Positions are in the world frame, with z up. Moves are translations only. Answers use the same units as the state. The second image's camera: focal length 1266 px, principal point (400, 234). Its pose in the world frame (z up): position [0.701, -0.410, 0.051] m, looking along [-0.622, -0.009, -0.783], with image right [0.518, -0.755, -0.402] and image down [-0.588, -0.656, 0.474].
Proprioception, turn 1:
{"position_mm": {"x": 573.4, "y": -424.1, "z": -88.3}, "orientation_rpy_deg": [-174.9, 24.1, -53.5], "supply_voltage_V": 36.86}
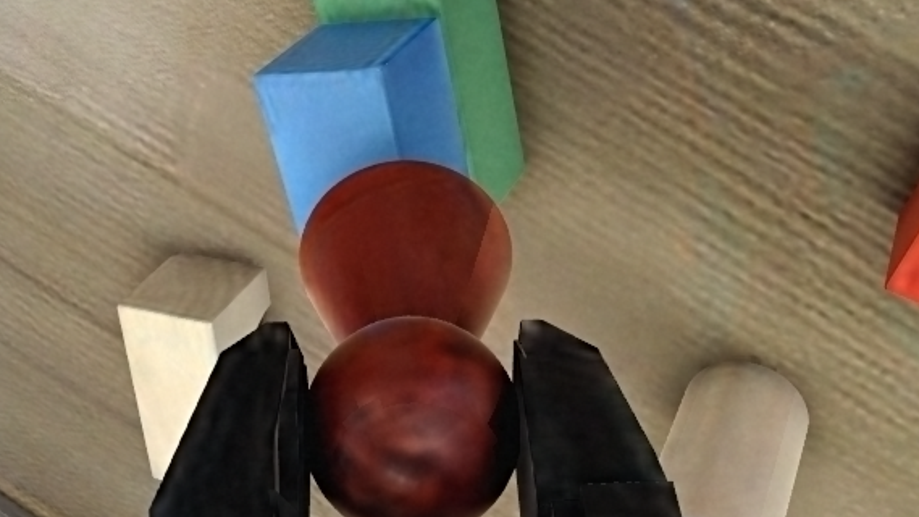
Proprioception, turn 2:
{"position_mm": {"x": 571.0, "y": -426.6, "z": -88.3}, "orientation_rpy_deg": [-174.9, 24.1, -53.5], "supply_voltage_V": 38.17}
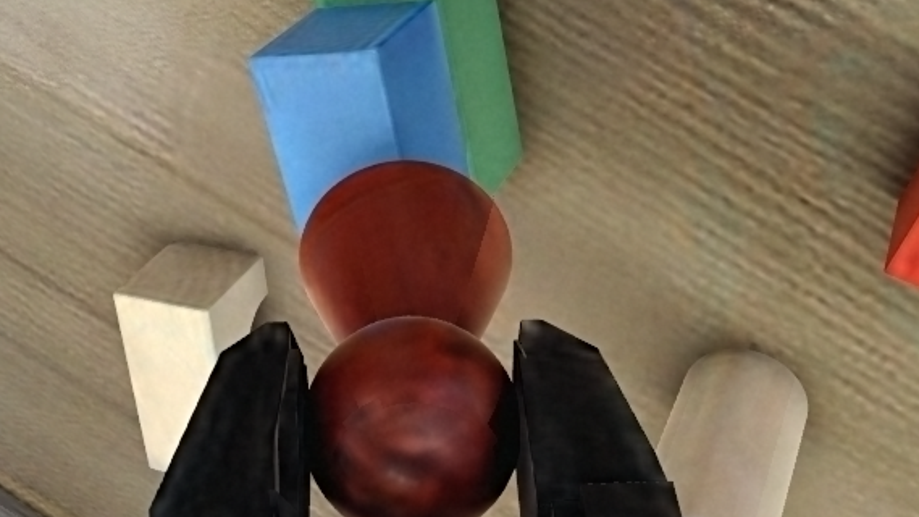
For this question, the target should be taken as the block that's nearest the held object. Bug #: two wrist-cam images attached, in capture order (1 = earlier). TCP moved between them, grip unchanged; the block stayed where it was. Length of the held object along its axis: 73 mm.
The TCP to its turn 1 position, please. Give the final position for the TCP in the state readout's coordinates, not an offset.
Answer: {"x": 573.4, "y": -424.1, "z": -88.3}

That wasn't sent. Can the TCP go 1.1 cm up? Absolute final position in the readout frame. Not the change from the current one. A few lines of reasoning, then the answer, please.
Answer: Now at {"x": 571.0, "y": -426.6, "z": -88.3}
Move by {"x": 0.0, "y": 0.0, "z": 11.0}
x: 571.0 + 0.0 = 571.0
y: -426.6 + 0.0 = -426.6
z: -88.3 + 11.0 = -77.3
So: {"x": 571.0, "y": -426.6, "z": -77.3}
